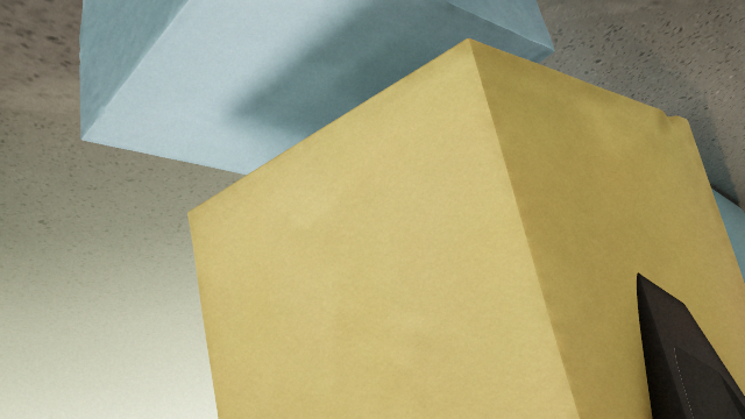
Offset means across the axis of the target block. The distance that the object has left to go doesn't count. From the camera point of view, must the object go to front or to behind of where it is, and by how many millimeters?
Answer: To behind, 1.8 mm
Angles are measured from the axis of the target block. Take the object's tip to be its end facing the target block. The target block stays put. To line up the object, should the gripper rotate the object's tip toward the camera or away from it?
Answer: Rotate the tip 8.5° away from the camera.
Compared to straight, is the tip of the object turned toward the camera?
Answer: Yes
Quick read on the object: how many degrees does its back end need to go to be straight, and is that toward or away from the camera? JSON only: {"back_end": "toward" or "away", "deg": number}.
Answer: {"back_end": "toward", "deg": 8.5}
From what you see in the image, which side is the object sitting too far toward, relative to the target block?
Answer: The right
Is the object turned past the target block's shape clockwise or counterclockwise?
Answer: clockwise
